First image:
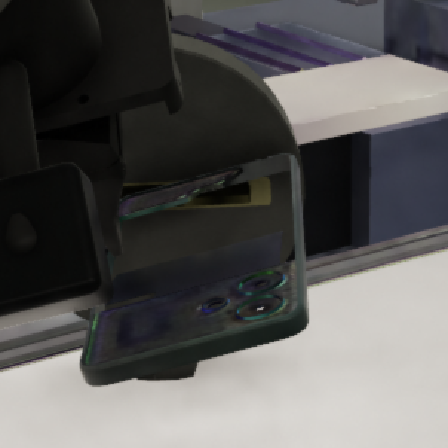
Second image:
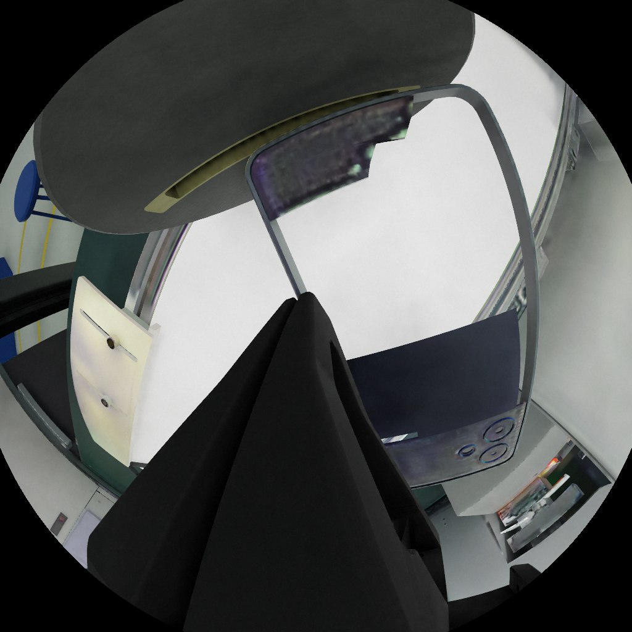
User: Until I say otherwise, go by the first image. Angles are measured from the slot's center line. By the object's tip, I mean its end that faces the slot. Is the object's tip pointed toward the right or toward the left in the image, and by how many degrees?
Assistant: Toward the right, 3°

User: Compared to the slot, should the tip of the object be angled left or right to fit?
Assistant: Left.

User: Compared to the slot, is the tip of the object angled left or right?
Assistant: Right.

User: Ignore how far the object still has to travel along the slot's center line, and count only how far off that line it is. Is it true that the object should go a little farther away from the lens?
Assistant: Yes

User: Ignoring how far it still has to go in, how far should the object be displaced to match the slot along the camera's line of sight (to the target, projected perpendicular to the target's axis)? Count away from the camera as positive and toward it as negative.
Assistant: +7.0 mm

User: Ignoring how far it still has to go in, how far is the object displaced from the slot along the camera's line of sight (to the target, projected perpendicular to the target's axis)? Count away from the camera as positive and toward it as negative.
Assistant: -7.0 mm

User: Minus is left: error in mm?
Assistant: 22.0 mm

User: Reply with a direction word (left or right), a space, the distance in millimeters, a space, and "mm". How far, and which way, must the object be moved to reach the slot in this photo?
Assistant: left 22.0 mm

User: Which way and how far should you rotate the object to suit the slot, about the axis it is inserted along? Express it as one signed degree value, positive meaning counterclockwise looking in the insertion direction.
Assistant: -14°

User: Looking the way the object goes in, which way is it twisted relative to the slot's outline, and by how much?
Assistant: Counterclockwise, 14°
